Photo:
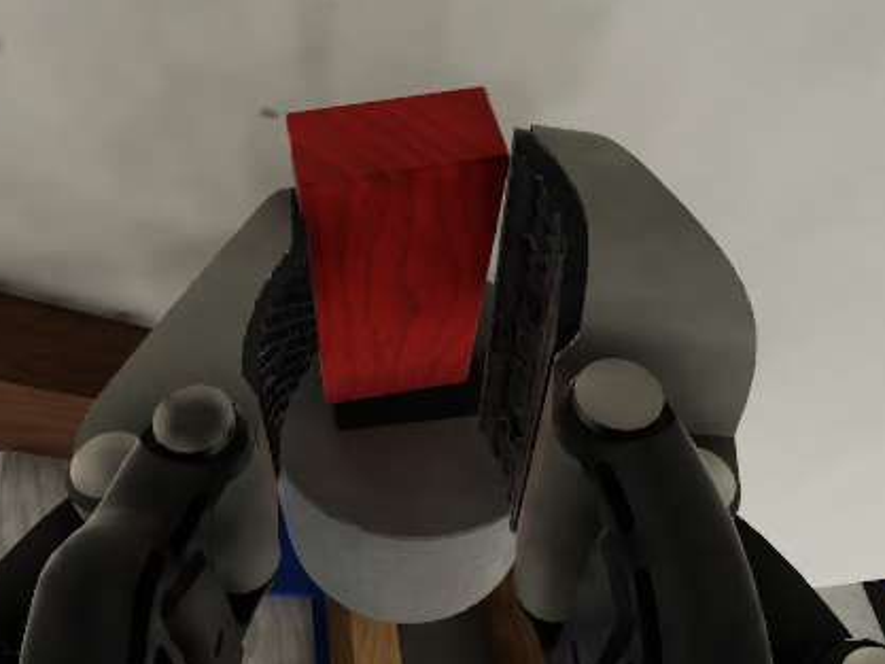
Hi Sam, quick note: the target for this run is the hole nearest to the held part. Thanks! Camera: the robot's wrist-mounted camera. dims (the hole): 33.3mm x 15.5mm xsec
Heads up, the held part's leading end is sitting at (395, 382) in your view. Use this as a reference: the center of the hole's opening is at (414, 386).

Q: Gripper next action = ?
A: Roll the held part 3° clockwise, as seen from its back end. Shift the held part 3.8 mm right. Then guide it straight in.
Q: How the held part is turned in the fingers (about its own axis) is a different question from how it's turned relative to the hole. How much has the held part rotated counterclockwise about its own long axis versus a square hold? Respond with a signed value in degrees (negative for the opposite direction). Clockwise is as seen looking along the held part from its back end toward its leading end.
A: 12
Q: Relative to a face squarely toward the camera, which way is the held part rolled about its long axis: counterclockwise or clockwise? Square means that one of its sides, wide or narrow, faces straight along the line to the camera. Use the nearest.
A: counterclockwise
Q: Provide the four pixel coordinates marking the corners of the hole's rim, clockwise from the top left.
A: (327, 361), (489, 344), (504, 412), (334, 431)
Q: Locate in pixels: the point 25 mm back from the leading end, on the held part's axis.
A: (395, 312)
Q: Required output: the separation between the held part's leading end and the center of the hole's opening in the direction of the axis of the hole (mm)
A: 2.0 mm
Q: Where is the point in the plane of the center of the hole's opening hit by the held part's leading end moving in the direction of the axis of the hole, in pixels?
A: (395, 387)
